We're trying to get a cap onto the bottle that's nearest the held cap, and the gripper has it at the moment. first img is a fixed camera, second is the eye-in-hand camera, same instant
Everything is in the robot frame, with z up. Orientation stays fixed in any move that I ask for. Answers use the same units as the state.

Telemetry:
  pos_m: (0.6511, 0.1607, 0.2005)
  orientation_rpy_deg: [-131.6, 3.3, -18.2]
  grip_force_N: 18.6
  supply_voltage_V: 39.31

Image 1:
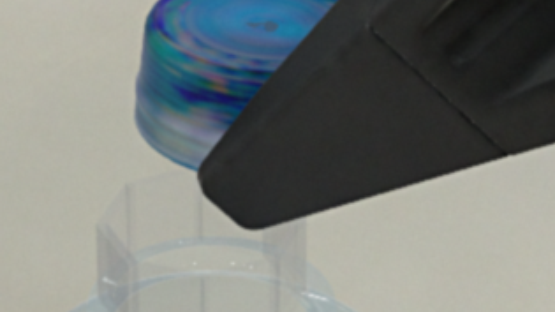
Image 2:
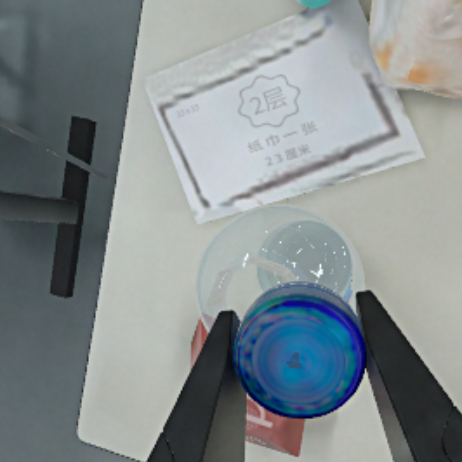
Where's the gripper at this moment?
(0.6511, 0.1607, 0.2005)
